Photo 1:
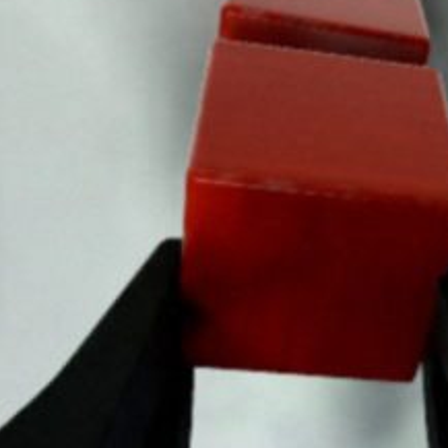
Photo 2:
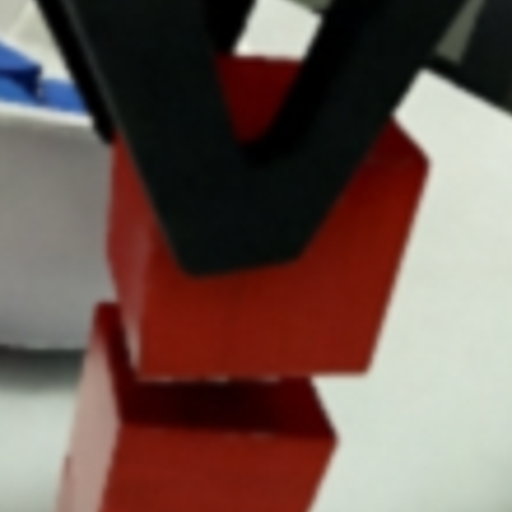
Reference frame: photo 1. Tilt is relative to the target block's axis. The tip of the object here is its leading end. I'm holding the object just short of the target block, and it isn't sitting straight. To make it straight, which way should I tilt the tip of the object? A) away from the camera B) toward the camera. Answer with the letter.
A
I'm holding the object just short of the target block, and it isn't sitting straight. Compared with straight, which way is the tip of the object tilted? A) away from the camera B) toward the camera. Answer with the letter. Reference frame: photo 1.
B
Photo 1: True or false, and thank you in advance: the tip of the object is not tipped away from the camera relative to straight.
True
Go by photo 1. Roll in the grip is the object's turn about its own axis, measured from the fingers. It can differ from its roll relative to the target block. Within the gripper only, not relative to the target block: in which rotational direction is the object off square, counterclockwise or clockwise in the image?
Clockwise
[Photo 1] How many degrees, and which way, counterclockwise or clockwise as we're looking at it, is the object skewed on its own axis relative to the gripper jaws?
8 degrees clockwise
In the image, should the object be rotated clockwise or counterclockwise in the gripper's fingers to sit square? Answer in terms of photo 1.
counterclockwise
